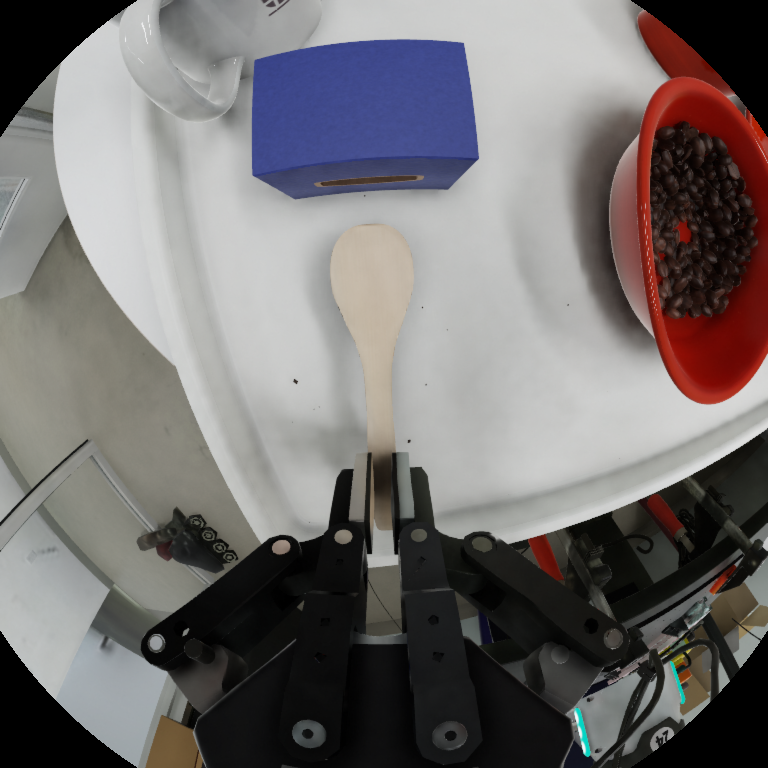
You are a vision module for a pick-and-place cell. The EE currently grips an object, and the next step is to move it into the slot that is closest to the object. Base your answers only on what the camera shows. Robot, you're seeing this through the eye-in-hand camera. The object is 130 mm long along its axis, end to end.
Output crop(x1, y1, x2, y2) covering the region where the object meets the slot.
crop(170, 70, 620, 520)
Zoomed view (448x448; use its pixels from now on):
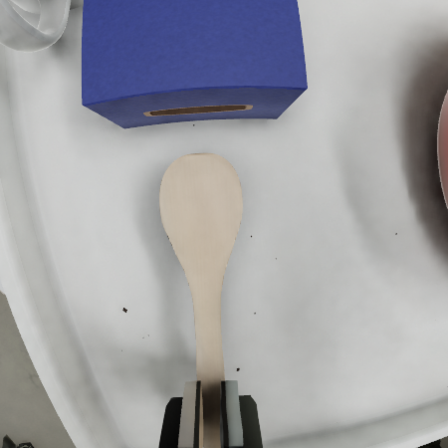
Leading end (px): (198, 153)
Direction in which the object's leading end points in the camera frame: [-0.05, -0.96, -0.27]
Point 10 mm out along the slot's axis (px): (199, 134)
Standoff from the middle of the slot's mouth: 17.7 mm
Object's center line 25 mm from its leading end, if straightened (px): (202, 220)
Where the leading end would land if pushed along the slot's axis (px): (196, 107)
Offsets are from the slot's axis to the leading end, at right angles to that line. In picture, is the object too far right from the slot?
No
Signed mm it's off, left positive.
0.7 mm
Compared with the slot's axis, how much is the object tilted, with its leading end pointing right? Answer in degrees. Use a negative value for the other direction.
0
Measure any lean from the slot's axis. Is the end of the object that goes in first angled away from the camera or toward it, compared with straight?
away
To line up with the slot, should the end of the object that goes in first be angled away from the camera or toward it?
toward
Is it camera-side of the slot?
Yes.
